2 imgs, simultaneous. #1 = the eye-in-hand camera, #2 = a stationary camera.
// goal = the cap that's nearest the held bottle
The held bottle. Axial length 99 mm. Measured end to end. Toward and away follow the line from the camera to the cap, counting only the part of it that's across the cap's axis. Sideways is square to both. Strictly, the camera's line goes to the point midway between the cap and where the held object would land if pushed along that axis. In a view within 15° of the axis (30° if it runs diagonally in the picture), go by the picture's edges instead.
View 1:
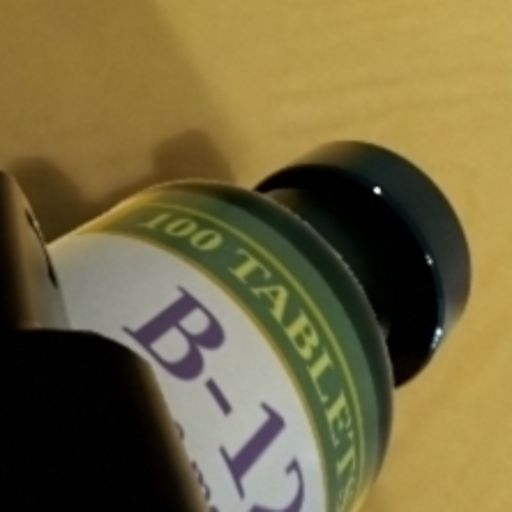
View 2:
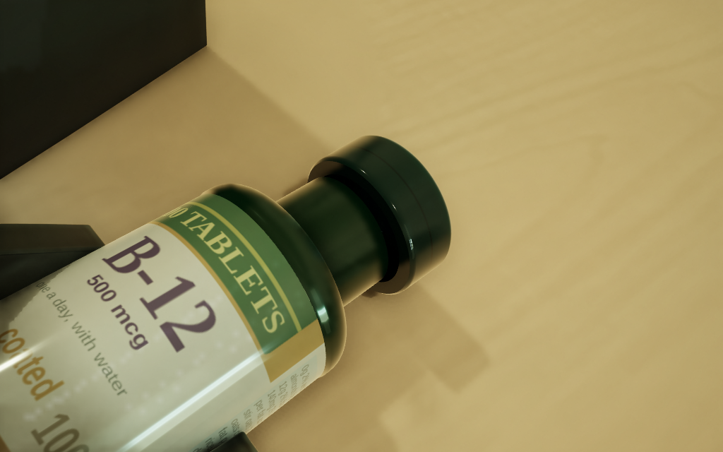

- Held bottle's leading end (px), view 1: (307, 279)
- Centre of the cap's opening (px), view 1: (326, 283)
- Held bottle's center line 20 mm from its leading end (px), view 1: (241, 340)
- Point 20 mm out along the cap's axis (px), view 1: (261, 344)
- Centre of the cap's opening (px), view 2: (355, 229)
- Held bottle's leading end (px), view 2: (345, 231)
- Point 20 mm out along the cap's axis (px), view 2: (293, 269)
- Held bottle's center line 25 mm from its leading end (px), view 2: (267, 281)
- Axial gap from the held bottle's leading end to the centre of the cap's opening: 1.1 mm
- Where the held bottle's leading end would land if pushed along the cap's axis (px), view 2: (348, 229)
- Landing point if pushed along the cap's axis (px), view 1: (310, 276)

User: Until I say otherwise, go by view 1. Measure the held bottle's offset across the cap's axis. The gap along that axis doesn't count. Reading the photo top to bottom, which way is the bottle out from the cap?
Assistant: Toward the top

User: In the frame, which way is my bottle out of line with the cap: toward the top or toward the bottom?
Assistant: top

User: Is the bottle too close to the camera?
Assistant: No.
